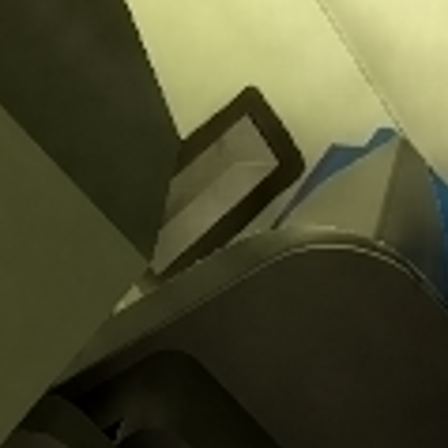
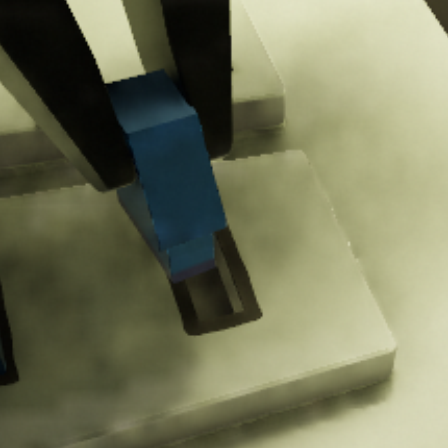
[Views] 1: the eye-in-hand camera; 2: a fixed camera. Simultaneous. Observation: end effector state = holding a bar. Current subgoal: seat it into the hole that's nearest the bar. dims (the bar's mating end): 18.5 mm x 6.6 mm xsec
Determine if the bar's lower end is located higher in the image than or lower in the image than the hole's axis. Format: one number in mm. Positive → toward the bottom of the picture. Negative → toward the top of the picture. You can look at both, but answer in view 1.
3
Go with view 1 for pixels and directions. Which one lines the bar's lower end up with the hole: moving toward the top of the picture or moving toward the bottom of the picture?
Up
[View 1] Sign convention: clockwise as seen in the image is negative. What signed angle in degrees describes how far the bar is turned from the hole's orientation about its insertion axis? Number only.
12
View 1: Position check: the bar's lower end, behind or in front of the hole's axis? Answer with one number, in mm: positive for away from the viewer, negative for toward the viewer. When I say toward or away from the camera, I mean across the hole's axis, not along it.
5
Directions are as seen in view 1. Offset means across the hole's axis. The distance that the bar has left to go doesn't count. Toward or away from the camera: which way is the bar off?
Away from the camera
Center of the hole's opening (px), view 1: (204, 193)
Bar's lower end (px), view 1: (302, 232)
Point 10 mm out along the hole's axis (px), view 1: (249, 198)
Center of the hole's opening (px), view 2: (206, 271)
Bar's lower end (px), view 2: (166, 233)
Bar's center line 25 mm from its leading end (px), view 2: (146, 105)
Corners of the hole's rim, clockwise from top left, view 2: (168, 234), (213, 225), (246, 310), (198, 321)
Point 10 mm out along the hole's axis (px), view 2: (202, 231)
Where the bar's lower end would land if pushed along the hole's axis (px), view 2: (173, 286)
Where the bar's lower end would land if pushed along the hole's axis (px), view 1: (241, 225)
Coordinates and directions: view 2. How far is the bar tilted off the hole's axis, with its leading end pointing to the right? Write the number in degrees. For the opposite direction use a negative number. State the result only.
0
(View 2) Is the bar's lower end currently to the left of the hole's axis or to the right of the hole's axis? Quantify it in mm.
Left, 5 mm
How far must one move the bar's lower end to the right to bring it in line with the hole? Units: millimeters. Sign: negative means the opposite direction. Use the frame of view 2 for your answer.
5
